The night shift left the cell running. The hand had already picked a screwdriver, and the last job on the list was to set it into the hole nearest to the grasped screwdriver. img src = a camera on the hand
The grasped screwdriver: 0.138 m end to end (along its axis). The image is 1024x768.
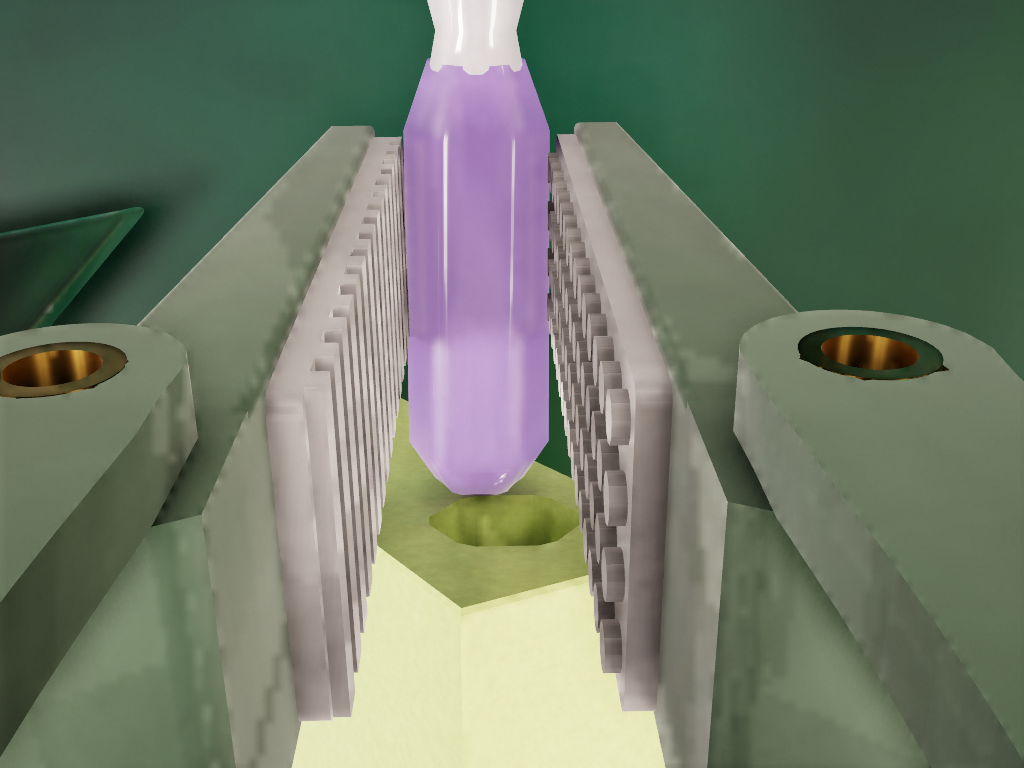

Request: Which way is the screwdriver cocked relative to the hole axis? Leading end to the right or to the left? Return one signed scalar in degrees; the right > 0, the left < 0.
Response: 0
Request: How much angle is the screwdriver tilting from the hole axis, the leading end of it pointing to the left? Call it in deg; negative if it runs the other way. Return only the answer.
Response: 0
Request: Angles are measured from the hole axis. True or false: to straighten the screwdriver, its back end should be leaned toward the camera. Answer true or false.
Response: false
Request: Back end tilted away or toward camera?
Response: toward
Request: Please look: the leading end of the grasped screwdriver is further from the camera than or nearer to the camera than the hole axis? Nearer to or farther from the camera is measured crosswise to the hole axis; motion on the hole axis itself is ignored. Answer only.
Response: Further
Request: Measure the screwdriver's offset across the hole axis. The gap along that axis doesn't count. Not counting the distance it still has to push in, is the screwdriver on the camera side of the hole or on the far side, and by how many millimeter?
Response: On the far side, 7.5 mm.
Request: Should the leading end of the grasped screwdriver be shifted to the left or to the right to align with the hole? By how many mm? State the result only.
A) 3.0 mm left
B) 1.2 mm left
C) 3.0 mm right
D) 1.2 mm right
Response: C
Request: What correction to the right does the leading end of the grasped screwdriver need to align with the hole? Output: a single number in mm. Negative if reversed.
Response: 3.0
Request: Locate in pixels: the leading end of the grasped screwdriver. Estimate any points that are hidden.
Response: (479,474)
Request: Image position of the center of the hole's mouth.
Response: (505,519)
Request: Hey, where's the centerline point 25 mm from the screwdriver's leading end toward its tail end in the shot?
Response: (477,274)
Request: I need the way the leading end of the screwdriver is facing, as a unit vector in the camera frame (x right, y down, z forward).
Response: [0.00, 0.92, 0.40]
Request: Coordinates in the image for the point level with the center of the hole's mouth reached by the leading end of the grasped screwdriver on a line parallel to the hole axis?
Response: (479,497)
